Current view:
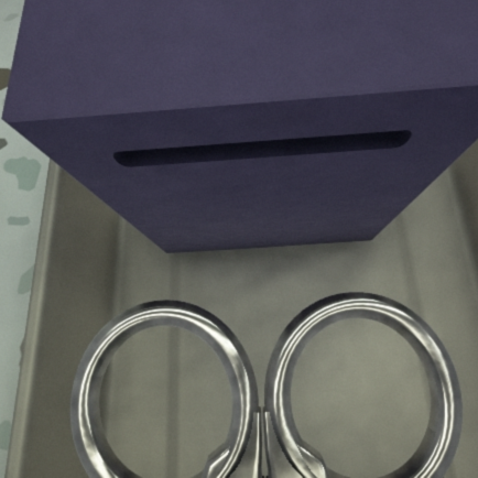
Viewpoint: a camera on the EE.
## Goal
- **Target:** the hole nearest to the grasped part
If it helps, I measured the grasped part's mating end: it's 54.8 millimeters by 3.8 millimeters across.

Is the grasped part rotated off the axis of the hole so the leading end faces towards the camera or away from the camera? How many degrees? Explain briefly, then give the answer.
If it were straight, the grasped part would be seen about 84° from end-on
It's seen about 90° from end-on
Its rear end leans 90 - 84 = 6° away from the camera, so its leading end points towards the camera
Answer: towards, 6°
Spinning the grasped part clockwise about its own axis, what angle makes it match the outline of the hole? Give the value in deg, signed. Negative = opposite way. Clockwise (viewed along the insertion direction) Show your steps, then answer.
Across its leading end, its midline runs from [127, 300] to [390, 290]
Matched to the hole, that would run from [128, 300] to [391, 290]
So it's rolled about 1° clockwise
Answer: -1
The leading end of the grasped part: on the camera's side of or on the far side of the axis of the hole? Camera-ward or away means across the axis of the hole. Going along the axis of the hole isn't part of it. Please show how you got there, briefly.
Leading end at [257, 295], hole at [259, 149]
Gap along the axis ≈ 28.9 mm
Pushed straight in, it lands at [247, 128]
Its miss has a component of 22.0 px towards the camera
Scale that way ≈ 2.76 px/mm
Offset = 22.0 / 2.76 = 8.0 mm
Answer: camera's side
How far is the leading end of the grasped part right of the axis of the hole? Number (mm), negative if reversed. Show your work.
Leading end at [257, 295], hole at [259, 149]
Gap along the axis ≈ 28.9 mm
Pushed straight in, it lands at [247, 128]
Its miss has a component of 10.5 px left
Scale that way ≈ 5.38 px/mm
Offset = 10.5 / 5.38 = 2.0 mm
Answer: -2.0
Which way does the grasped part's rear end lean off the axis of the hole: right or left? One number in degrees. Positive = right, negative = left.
-1
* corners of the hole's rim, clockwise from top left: [108, 152], [416, 129], [403, 147], [122, 167]
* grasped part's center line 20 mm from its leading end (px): [263, 443]
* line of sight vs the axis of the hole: 61°
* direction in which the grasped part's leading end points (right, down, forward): [-0.04, -0.98, 0.22]
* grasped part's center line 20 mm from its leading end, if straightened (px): [265, 449]
